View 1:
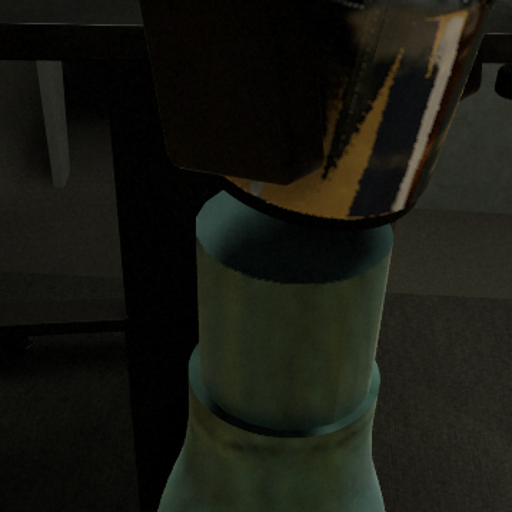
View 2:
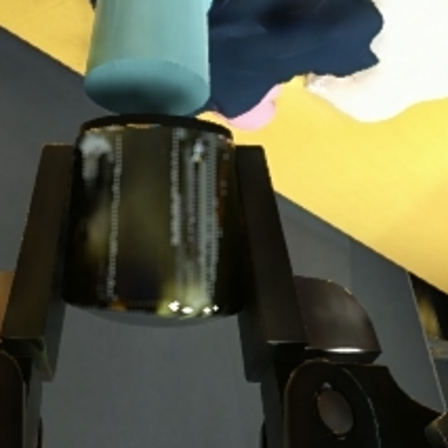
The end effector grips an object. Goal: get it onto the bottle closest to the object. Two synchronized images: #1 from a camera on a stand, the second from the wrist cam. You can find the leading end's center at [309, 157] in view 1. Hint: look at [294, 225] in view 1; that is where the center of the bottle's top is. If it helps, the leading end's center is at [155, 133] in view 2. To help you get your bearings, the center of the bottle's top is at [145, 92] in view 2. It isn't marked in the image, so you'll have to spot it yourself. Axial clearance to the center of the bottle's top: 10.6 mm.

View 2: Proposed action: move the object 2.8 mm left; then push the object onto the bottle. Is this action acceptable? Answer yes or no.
No. Tilt the object's tail end 9 degrees toward the camera, pivoting on its leading end. Then make that move, and guide it straight on.
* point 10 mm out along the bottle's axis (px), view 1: [299, 168]
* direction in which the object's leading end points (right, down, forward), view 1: [-0.21, 0.61, 0.76]
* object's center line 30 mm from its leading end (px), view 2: [150, 284]
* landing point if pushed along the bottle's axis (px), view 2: [156, 92]
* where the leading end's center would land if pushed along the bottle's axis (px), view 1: [304, 218]
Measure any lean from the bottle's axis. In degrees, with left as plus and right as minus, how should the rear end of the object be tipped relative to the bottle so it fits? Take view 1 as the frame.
+7°
